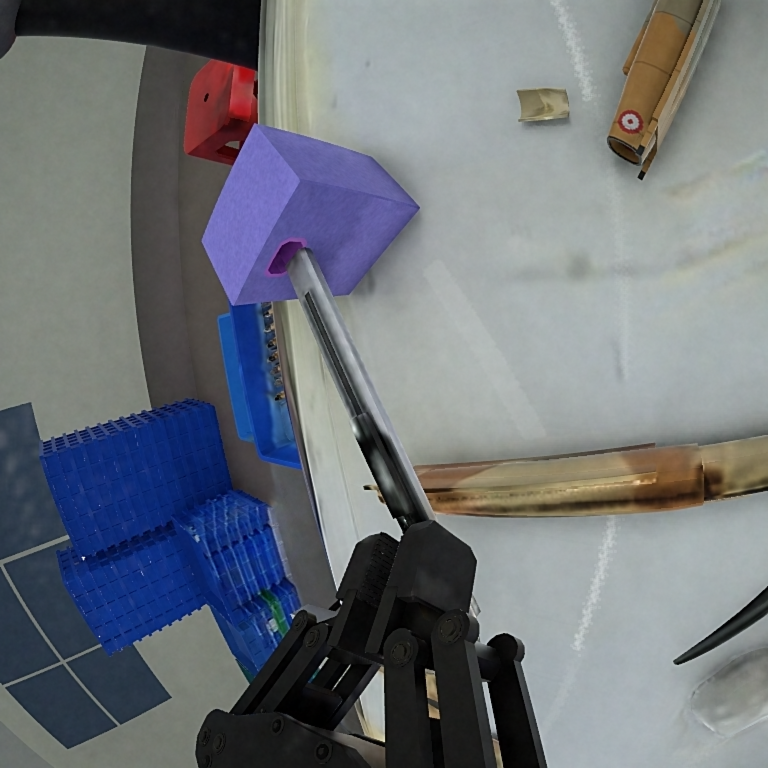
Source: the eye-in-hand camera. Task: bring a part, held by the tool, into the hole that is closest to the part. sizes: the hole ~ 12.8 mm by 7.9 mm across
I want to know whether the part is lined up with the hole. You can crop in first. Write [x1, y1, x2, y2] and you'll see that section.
[240, 180, 390, 330]
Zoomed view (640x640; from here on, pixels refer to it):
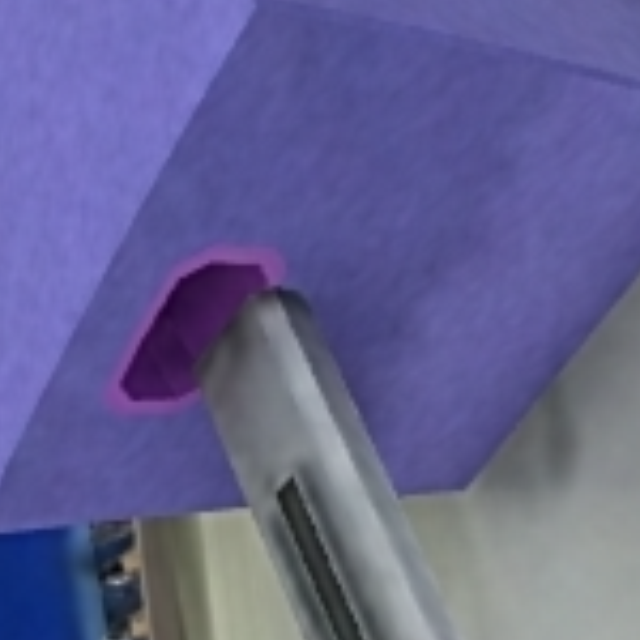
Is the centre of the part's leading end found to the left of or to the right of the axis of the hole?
right
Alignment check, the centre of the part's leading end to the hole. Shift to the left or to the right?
left
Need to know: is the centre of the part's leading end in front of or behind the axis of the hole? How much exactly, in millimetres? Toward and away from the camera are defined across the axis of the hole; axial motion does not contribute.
behind, 3.0 mm
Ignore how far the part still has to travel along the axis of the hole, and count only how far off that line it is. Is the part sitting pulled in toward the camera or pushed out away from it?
Pushed out away from the camera, 3.0 mm.
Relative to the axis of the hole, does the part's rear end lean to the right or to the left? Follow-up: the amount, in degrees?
left, 8°
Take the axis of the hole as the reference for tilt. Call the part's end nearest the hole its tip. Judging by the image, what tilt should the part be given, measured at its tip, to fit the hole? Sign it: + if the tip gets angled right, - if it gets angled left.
-8°
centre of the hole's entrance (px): [193, 333]
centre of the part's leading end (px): [248, 336]
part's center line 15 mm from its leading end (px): [323, 509]
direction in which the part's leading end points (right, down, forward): [-0.42, -0.89, 0.19]
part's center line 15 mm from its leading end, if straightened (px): [350, 492]
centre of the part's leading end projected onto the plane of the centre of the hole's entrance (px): [244, 329]
